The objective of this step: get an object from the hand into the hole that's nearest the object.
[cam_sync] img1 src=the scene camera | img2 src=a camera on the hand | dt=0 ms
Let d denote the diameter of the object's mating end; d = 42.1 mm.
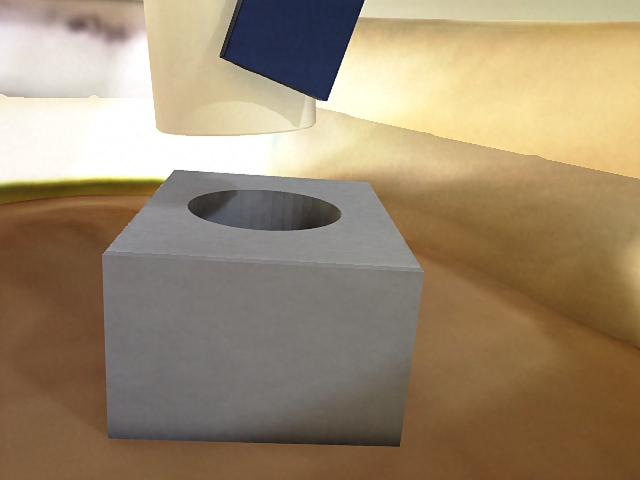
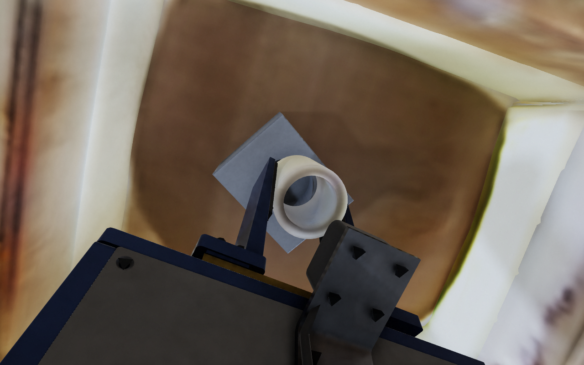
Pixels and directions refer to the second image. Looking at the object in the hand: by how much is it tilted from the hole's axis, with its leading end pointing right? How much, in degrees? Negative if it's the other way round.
-5
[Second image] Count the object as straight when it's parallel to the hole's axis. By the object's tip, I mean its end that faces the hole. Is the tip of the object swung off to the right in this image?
No.
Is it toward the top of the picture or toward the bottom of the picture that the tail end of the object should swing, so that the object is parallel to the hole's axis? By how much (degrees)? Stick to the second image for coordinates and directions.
down, 3°
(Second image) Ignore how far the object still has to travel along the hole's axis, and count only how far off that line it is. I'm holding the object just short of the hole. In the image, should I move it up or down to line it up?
down
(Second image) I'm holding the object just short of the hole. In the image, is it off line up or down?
up
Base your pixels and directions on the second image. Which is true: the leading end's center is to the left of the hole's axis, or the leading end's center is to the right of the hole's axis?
right
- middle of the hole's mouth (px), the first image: (265,207)
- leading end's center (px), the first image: (237,126)
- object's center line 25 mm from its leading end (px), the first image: (231,28)
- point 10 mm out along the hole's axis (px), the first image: (267,173)
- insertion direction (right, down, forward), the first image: [-0.08, 0.95, 0.30]
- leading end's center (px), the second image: (295,185)
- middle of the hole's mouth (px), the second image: (286,186)
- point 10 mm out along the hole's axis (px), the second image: (287,189)
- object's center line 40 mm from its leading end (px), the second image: (308,199)
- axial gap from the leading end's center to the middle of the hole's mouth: 22.4 mm
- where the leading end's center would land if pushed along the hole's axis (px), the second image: (293,177)
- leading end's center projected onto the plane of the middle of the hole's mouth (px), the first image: (234,207)
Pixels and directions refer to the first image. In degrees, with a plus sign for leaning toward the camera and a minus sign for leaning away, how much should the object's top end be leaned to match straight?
+2°
